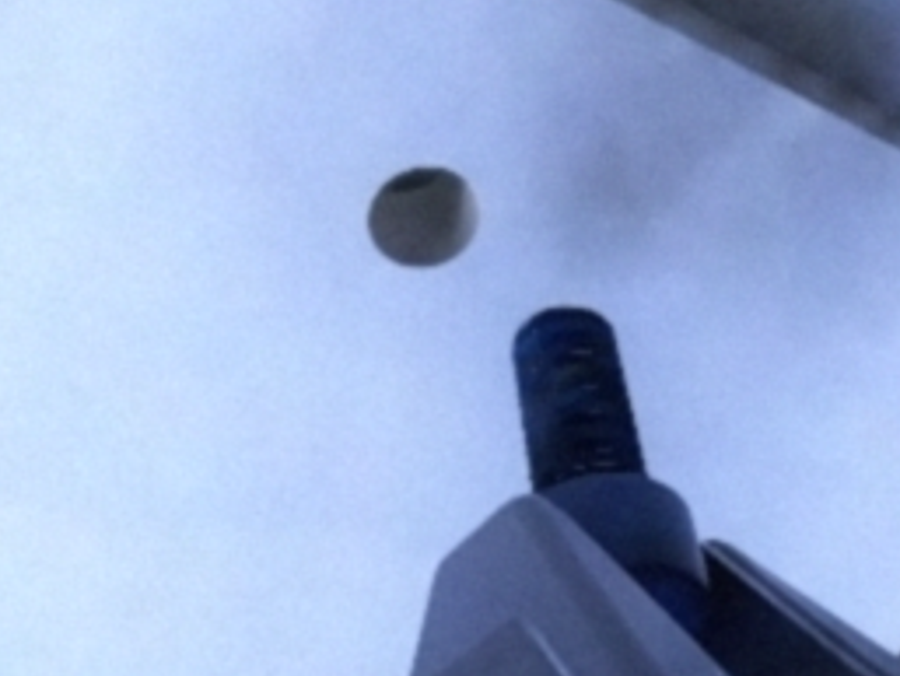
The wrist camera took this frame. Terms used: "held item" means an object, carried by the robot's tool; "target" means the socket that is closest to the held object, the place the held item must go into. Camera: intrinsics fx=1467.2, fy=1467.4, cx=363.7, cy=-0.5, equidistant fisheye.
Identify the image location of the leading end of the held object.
[562, 341]
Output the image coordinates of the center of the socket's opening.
[425, 218]
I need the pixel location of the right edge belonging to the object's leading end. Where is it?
[613, 327]
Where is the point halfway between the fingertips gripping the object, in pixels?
[578, 549]
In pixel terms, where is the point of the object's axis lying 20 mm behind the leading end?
[599, 533]
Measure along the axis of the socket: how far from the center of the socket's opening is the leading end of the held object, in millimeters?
10 mm
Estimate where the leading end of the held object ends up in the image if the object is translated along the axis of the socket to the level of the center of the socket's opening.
[536, 277]
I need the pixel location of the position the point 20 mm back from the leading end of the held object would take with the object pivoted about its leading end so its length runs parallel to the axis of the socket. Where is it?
[627, 502]
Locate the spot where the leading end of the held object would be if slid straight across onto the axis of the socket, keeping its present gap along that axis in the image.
[443, 281]
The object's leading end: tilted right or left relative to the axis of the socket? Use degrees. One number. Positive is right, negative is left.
+7
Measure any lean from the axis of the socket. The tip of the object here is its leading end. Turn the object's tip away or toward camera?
away
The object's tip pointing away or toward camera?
toward
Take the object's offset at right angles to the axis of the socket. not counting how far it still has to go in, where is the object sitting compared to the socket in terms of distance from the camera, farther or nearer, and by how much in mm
farther, 9 mm
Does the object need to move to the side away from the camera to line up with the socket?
No
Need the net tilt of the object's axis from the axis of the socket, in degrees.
9°
